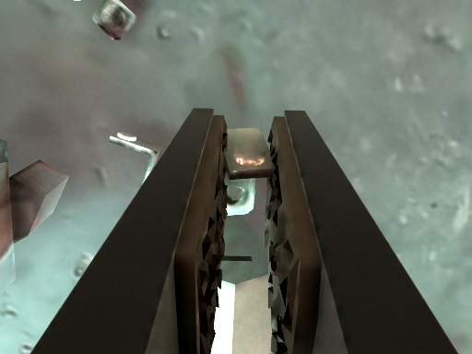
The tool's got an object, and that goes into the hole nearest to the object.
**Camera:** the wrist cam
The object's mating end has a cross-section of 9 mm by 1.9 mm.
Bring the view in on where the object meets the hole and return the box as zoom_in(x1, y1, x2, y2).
zoom_in(140, 100, 350, 310)
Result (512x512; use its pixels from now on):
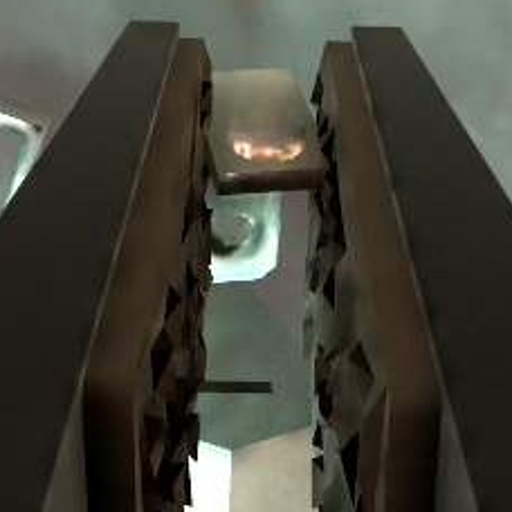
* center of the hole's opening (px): (226, 386)
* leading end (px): (227, 274)
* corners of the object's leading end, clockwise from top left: (180, 271), (270, 264), (274, 277), (182, 284)
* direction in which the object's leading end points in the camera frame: [-0.06, 0.80, 0.59]
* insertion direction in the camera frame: [-0.04, 0.96, 0.29]
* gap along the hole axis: 13.9 mm
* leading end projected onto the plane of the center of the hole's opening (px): (221, 402)
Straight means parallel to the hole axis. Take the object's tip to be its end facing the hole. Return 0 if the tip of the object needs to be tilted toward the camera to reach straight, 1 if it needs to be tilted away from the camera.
0
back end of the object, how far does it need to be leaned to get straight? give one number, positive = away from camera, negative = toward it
+20°
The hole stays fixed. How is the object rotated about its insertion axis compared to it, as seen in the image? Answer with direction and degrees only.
counterclockwise 9 degrees
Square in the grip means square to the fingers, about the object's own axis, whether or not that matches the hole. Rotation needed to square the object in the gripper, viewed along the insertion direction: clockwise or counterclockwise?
Clockwise
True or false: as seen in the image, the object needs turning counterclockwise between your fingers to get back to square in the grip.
False
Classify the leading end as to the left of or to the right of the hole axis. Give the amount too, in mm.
left, 0.4 mm
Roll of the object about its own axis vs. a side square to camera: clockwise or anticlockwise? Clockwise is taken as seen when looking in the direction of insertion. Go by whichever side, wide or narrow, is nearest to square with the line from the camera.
anticlockwise
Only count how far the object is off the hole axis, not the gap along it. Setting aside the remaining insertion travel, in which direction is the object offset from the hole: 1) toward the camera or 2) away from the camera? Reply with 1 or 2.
1
